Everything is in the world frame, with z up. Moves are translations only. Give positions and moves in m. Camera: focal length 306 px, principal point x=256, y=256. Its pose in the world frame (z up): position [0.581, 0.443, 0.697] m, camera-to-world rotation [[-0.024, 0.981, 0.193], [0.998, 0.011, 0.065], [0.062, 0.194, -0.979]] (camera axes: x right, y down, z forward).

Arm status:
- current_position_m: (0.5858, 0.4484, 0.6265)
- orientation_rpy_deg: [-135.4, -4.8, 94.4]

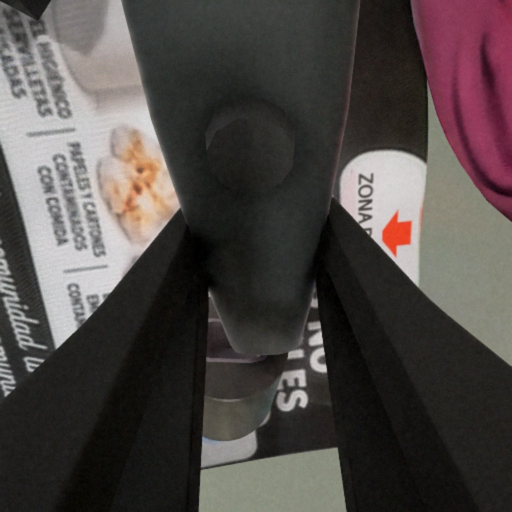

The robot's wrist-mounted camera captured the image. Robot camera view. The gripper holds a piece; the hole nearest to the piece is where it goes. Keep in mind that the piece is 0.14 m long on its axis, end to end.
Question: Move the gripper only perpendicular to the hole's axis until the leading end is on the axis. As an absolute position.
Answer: (0.5833, 0.4352, 0.6237)
